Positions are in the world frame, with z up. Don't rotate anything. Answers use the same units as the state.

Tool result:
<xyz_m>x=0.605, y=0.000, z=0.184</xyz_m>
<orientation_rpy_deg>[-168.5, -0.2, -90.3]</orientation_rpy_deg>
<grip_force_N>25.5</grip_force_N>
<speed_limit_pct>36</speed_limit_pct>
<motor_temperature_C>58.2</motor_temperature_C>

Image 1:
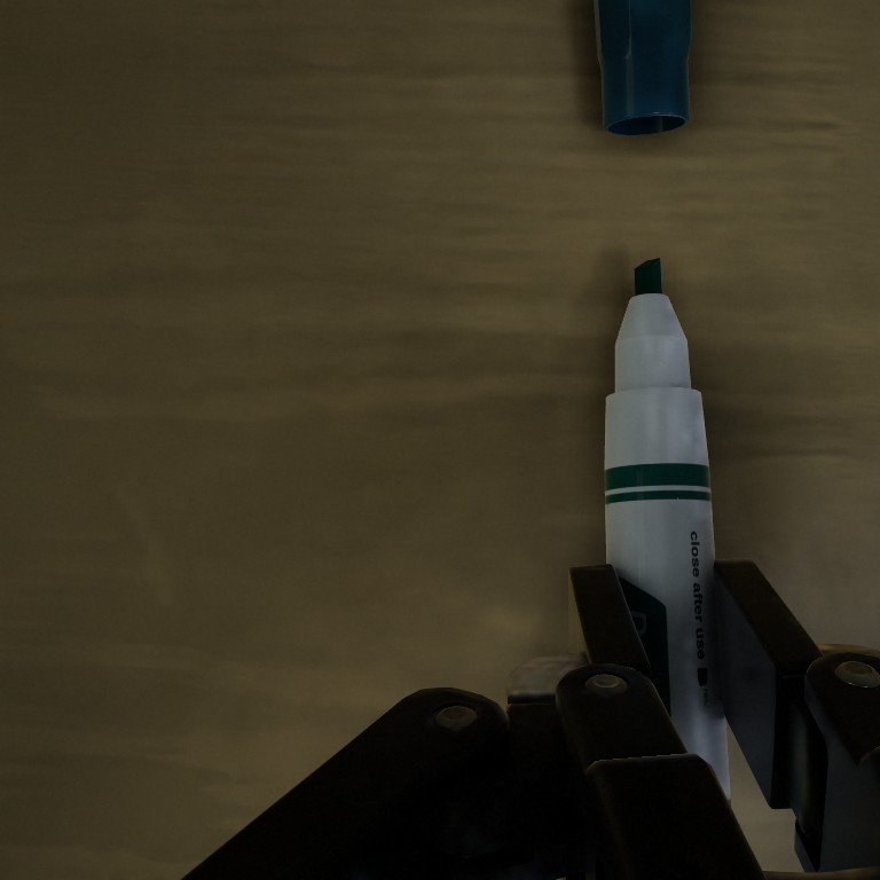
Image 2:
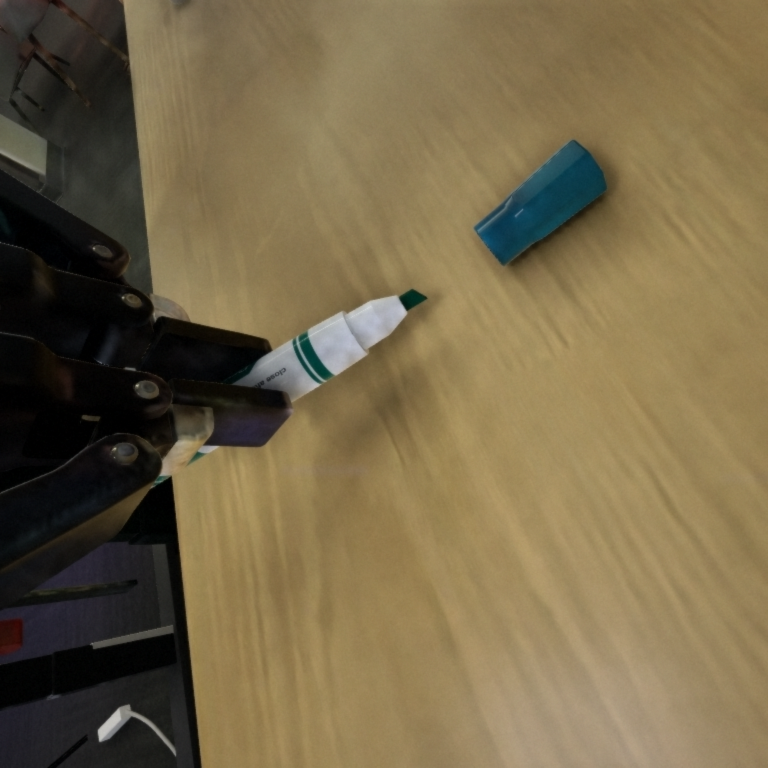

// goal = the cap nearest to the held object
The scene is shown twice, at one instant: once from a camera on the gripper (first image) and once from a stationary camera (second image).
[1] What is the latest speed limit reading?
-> 36%
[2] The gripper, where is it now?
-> x=0.605, y=0.000, z=0.184
